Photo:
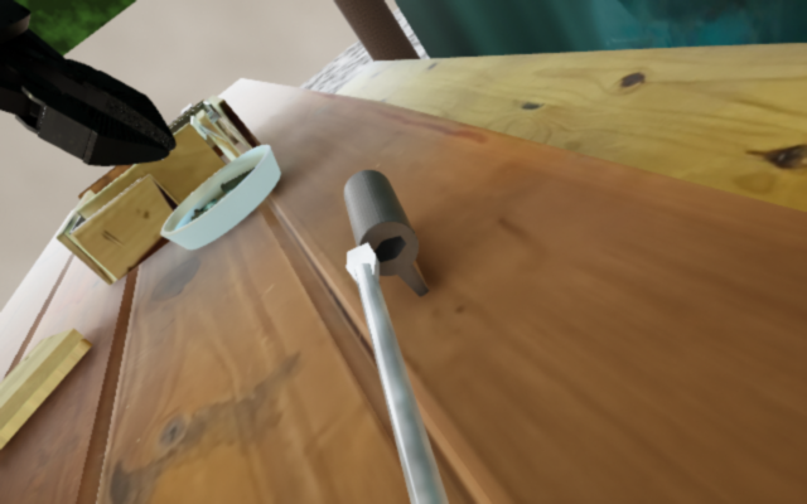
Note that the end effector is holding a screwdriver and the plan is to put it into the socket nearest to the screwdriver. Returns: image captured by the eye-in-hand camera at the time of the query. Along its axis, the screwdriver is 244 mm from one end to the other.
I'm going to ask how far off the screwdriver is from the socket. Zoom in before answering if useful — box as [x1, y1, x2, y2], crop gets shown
[270, 180, 440, 350]
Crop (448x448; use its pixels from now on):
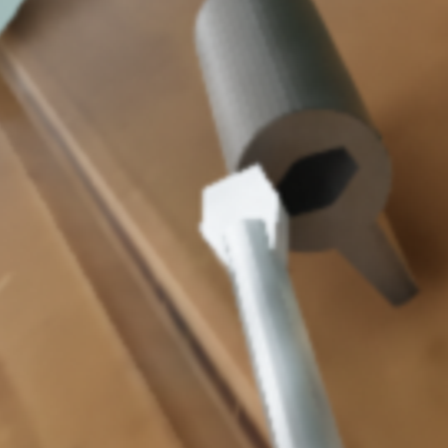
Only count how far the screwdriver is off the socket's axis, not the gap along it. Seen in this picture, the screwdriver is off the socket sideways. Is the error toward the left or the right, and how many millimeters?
Toward the left, 9.3 mm
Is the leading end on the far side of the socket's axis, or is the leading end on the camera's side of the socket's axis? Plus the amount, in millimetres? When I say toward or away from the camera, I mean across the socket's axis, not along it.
Camera's side, 4.5 mm
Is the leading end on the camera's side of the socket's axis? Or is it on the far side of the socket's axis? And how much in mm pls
Camera's side, 4.5 mm
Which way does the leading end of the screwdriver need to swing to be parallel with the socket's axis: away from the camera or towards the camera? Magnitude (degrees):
0°
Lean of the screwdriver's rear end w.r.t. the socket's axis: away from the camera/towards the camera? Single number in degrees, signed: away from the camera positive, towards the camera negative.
0
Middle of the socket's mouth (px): (314, 182)
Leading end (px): (232, 180)
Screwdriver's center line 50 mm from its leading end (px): (296, 409)
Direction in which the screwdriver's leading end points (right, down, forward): [-0.19, -0.42, 0.89]
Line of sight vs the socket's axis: 26°
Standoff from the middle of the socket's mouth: 1.7 mm
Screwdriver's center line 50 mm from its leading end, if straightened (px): (291, 408)
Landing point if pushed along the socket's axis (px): (230, 174)
